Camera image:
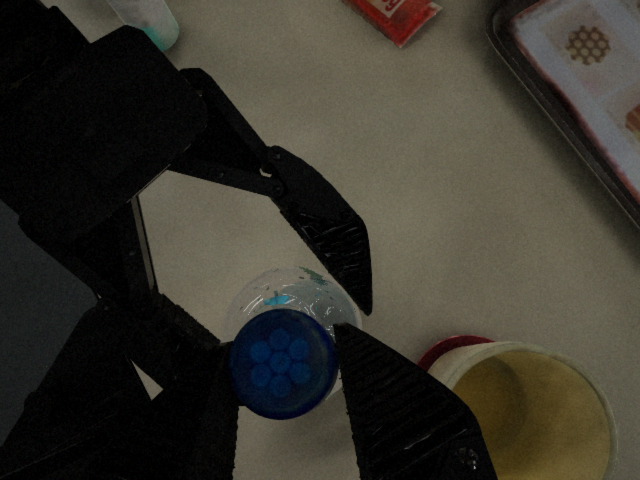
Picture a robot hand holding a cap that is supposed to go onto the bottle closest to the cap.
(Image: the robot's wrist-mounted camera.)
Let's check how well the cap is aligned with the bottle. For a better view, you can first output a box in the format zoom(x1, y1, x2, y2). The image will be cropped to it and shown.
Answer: zoom(180, 250, 360, 430)
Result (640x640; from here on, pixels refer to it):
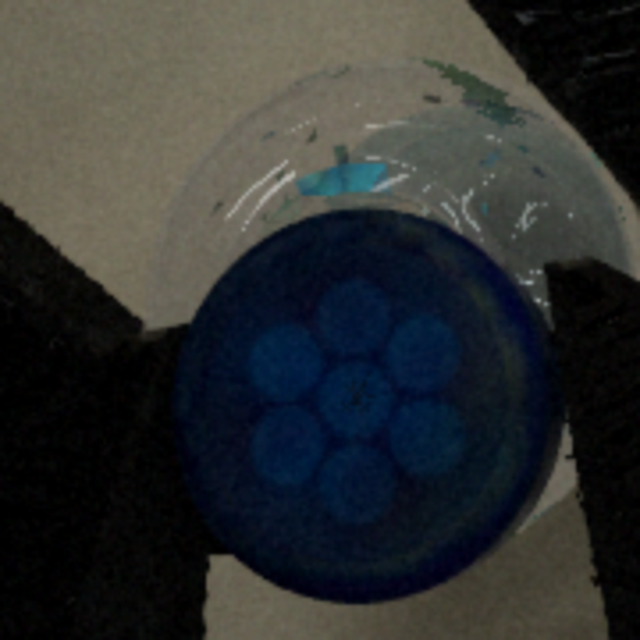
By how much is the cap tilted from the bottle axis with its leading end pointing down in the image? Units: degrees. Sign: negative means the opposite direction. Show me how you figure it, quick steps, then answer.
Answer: Leading end at (387, 401)
10 mm back along its center line: (369, 400)
If it were straight, that would be at (371, 412)
The difference has a component of 12.5 px up in the image
At about 12.65 px/mm, that's 12.5 / 12.65 = 1.0 mm
Its back end leans asin(1.0 / 10) = 6° that way, so its leading end points down in the image
So: +6
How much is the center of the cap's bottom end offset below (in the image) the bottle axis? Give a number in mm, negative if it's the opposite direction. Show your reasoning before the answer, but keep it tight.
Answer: Leading end at (387, 401), bottle at (340, 321)
Gap along the axis ≈ 14.5 mm
Pushed straight on, it lands at (408, 387)
Its miss has a component of 65.4 px down in the image
Scale that way ≈ 10.59 px/mm
Offset = 65.4 / 10.59 = 6.2 mm
So: +6.2
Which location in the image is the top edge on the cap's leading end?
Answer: (392, 222)
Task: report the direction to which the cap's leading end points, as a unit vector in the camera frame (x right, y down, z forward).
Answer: [0.09, 0.27, 0.96]
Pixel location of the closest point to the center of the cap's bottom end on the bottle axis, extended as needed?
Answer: (313, 329)
